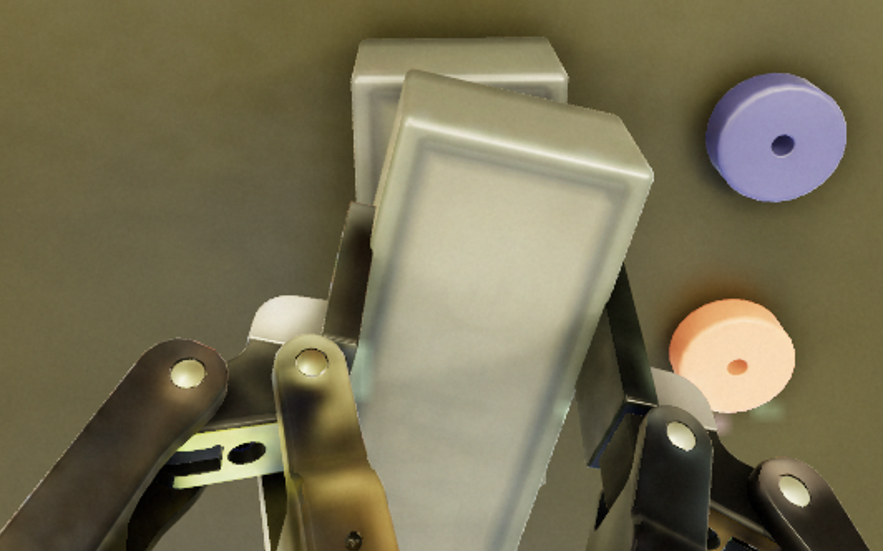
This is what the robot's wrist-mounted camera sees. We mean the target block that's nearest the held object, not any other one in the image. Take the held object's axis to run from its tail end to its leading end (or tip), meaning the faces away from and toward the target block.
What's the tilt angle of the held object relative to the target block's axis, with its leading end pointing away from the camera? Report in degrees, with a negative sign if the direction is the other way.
1
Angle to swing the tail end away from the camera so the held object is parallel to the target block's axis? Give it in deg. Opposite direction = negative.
1
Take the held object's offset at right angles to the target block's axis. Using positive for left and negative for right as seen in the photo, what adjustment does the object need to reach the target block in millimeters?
-2.9 mm
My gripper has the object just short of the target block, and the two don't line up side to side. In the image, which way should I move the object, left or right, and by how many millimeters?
Right, 2.9 mm
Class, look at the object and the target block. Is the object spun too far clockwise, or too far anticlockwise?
clockwise
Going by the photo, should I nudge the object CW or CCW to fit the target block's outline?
Nudge it 14° CCW.
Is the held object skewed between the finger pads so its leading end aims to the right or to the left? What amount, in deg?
0°
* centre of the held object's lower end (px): (448, 316)
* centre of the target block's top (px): (459, 305)
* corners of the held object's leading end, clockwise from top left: (407, 64), (620, 114), (481, 518), (304, 485)
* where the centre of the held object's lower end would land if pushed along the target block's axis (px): (447, 307)
